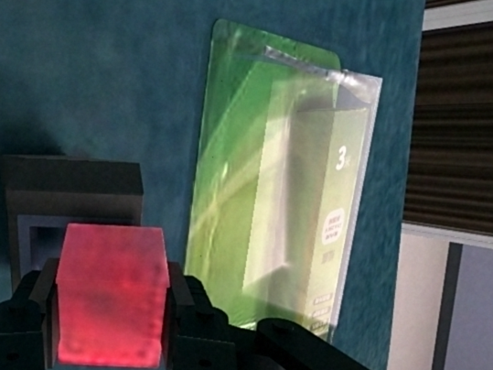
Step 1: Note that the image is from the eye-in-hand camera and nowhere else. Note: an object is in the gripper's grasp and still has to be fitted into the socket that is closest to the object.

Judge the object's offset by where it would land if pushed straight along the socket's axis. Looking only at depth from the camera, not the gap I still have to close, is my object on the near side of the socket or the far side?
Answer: It's on the near side.
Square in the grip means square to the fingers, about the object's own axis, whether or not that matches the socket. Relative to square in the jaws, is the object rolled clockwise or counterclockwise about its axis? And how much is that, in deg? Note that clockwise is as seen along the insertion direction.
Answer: 1° clockwise
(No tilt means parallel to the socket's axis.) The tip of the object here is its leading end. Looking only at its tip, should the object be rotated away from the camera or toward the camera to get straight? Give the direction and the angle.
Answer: Away from the camera, 6°
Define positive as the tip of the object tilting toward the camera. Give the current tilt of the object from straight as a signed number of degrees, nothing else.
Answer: 6
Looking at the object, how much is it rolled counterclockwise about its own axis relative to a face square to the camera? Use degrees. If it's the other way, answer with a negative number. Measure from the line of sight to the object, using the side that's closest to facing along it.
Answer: -1
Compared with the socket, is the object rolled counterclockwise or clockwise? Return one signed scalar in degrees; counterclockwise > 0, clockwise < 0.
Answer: 0
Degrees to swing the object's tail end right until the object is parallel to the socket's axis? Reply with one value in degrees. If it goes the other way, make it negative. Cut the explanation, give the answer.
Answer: 0
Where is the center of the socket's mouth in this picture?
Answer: (75, 270)
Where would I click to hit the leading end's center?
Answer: (113, 265)
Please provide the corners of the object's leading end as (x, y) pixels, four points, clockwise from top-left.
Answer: (68, 222), (162, 227), (153, 303), (69, 299)
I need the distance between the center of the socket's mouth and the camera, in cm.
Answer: 17.8 cm
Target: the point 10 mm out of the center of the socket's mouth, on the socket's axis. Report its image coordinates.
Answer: (73, 283)
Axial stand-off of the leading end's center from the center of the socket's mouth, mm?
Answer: 5.3 mm
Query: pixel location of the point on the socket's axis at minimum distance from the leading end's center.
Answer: (74, 277)
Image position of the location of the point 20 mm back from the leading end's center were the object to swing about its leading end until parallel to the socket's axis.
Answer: (112, 294)
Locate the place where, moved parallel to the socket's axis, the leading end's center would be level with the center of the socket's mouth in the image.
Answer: (113, 258)
